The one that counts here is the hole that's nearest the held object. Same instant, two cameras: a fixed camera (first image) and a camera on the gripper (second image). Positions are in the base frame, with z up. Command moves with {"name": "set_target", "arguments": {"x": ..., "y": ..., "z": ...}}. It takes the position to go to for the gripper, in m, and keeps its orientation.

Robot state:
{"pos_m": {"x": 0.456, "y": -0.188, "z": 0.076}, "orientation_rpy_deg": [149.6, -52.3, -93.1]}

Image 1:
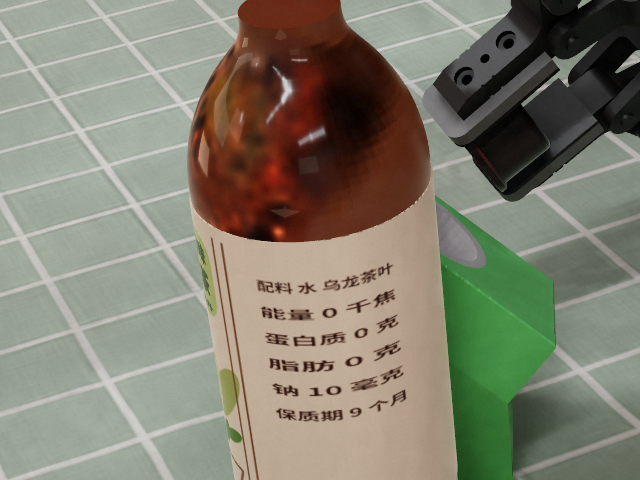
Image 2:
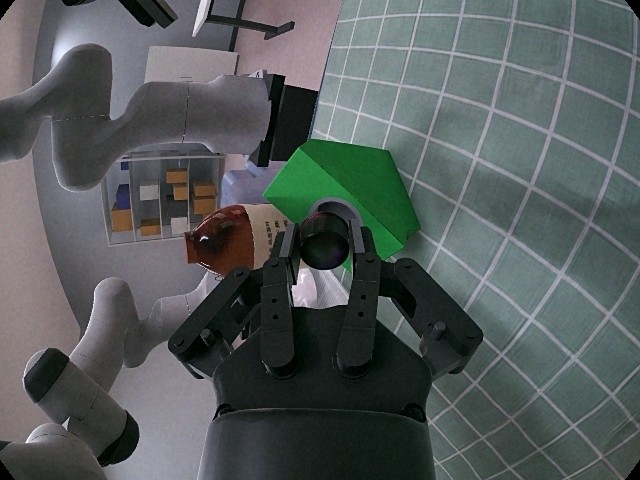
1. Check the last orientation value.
[149.6, -52.3, -93.1]
